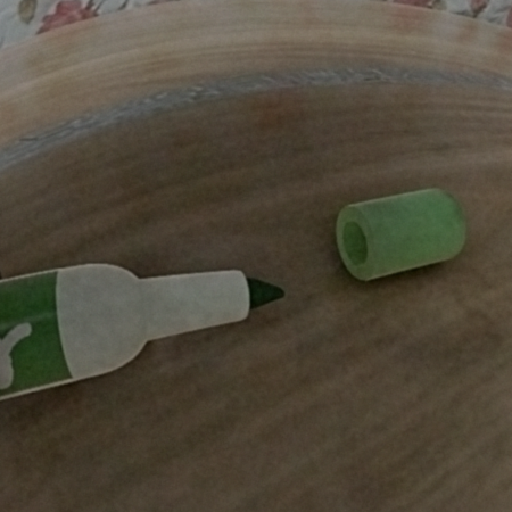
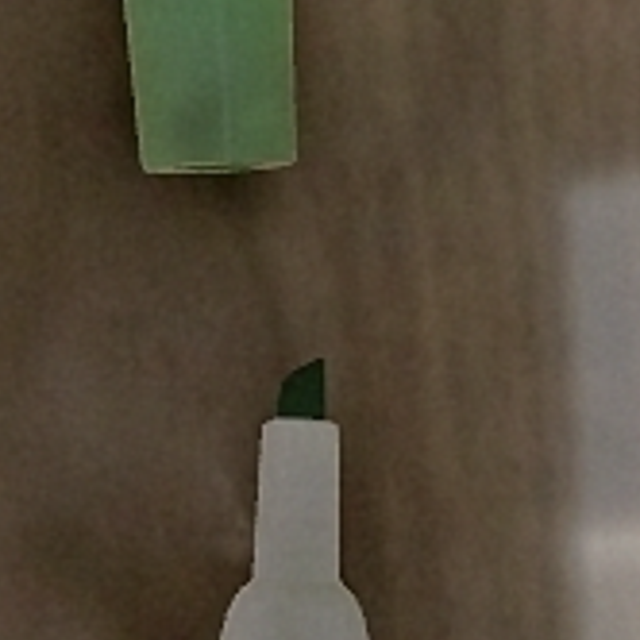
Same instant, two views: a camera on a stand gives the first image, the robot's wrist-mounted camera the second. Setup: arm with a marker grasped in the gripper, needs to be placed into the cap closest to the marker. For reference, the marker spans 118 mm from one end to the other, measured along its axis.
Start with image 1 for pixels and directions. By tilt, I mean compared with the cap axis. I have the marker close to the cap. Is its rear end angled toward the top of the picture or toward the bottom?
Top
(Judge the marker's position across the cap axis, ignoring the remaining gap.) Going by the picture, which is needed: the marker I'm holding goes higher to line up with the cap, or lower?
higher
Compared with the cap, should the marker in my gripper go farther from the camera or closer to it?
It should go farther from the camera.
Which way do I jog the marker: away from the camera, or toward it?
away
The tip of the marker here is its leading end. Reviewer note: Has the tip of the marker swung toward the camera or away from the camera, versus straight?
The tip has swung 5° away from the camera.
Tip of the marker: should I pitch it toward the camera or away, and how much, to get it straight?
Toward, 5°
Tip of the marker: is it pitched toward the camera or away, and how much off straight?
Away, 5°
